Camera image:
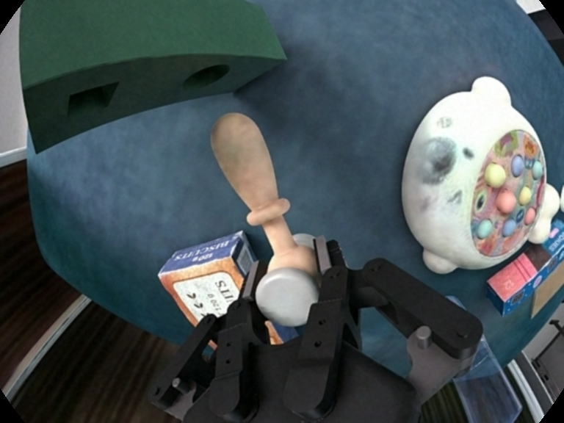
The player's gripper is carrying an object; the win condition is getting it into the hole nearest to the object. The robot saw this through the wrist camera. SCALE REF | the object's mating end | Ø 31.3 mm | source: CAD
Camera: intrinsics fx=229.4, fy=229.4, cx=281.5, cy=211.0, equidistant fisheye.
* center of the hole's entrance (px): (205, 77)
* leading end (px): (225, 116)
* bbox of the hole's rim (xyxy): [180, 64, 230, 90]
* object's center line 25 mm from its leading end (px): (240, 150)
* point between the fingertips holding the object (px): (293, 265)
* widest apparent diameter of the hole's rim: 53 px
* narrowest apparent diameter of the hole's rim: 16 px
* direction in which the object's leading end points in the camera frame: [-0.41, -0.91, -0.09]
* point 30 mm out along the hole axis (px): (222, 119)
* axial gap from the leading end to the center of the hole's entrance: 28 mm
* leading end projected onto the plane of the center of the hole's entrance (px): (209, 78)
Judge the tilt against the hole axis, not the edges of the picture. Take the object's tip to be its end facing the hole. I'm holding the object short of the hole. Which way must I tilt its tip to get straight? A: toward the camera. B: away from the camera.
A
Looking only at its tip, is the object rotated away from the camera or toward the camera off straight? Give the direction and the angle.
Away from the camera, 14°
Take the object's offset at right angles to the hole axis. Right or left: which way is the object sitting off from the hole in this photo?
right
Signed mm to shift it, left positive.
2 mm
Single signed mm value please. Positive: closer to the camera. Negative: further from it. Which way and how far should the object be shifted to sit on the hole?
4
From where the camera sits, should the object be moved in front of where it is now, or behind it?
in front
